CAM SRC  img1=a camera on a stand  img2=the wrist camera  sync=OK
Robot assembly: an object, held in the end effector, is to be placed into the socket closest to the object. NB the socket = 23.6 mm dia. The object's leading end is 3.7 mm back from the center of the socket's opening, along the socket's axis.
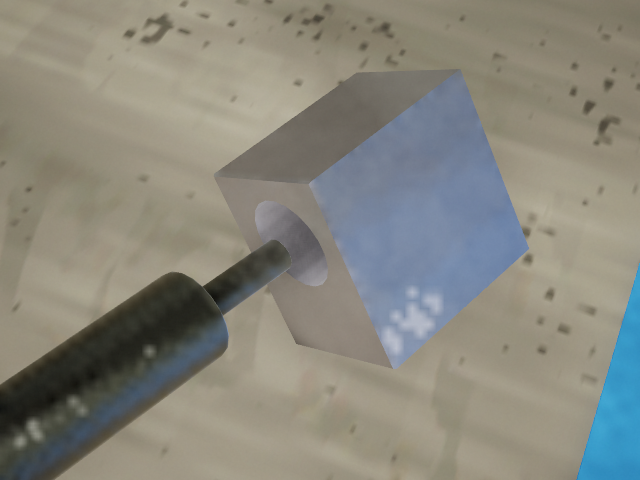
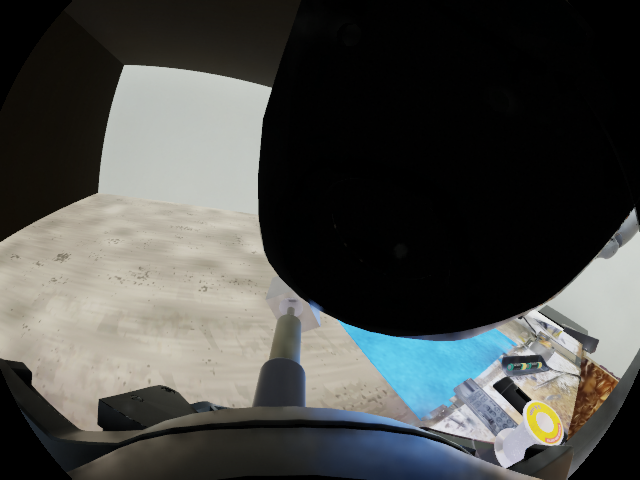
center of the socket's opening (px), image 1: (290, 243)
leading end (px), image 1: (280, 253)
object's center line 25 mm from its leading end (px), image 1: (199, 310)
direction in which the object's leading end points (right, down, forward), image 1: [0.70, -0.50, 0.52]
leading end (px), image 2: (290, 310)
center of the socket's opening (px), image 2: (291, 307)
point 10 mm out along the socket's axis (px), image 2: (290, 313)
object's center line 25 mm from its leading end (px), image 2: (289, 323)
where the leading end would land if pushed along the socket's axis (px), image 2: (291, 308)
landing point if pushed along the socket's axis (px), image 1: (291, 245)
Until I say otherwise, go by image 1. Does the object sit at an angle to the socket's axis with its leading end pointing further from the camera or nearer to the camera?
further
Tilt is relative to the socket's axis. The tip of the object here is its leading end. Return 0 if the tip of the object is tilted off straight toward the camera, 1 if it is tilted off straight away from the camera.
1
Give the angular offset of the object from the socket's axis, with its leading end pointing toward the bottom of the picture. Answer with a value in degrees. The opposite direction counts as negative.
2
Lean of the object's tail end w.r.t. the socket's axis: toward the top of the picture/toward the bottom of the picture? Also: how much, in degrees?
2 deg up
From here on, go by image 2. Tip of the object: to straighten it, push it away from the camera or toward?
Toward
